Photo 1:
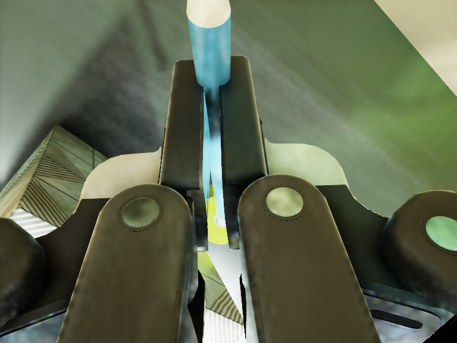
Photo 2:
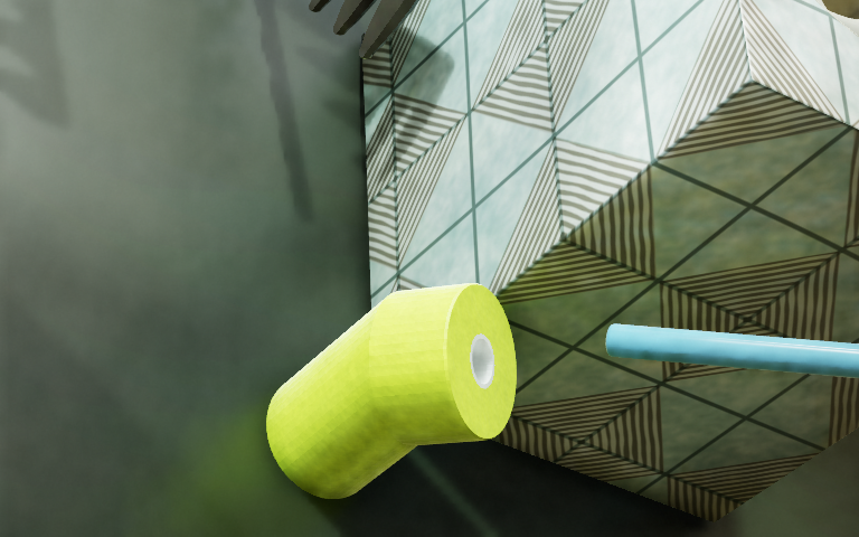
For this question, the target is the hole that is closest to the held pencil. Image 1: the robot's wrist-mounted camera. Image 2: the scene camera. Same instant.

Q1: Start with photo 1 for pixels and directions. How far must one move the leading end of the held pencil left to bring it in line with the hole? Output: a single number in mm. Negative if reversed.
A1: -2.4
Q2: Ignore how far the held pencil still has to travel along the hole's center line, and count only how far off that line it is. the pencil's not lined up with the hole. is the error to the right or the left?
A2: to the left
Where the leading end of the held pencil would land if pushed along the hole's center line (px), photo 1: (218,221)
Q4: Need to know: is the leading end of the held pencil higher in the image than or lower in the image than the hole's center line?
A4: Lower
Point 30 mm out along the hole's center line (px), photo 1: (228,218)
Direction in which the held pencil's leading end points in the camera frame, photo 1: [0.00, 0.34, 0.94]
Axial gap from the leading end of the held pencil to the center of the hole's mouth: 28.1 mm
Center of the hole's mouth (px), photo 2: (482,361)
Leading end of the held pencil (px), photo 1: (223,221)
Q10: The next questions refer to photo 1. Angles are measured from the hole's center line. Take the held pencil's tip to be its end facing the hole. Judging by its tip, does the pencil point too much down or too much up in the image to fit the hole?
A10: down
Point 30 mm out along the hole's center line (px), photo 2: (614,349)
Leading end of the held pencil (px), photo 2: (608,339)
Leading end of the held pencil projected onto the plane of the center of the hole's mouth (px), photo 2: (486,351)
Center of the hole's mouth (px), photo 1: (222,218)
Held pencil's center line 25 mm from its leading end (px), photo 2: (728,350)
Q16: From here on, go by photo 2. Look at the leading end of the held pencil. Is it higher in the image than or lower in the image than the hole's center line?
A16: Higher
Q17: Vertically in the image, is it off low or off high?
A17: High
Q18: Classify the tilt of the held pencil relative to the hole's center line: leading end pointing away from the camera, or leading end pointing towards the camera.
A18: Towards
